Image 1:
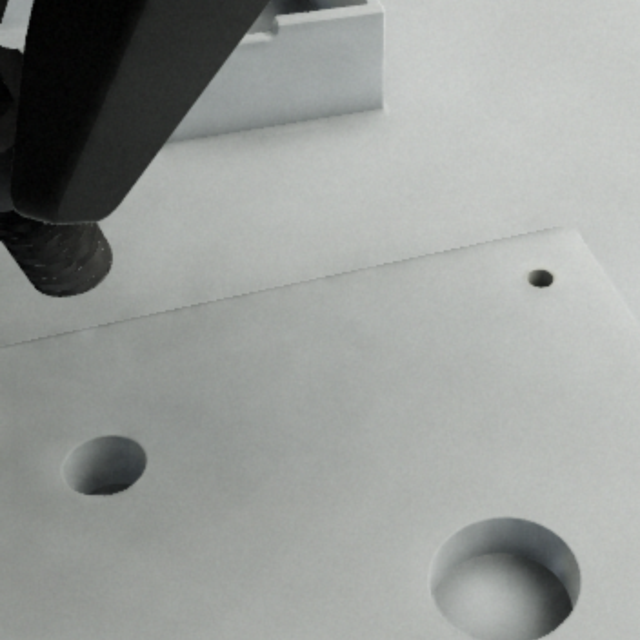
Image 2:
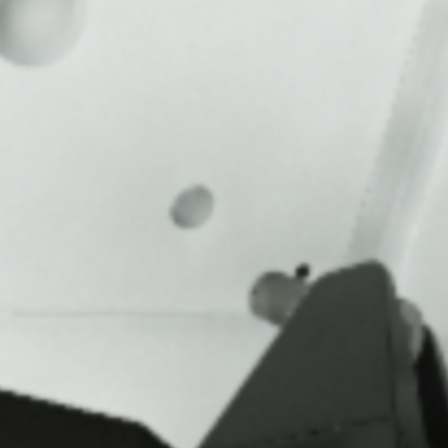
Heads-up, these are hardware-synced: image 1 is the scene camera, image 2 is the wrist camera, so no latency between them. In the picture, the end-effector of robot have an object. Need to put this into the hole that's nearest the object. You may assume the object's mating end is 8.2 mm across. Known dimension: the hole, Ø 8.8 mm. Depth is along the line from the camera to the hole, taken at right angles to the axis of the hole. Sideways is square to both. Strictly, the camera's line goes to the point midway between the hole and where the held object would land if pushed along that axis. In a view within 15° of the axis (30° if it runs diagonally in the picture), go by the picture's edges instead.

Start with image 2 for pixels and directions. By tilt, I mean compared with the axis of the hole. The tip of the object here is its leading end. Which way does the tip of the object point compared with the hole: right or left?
Left
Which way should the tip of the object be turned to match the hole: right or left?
Right
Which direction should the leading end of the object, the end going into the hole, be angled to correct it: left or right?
right
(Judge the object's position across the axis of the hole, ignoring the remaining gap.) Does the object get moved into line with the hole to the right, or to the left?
right
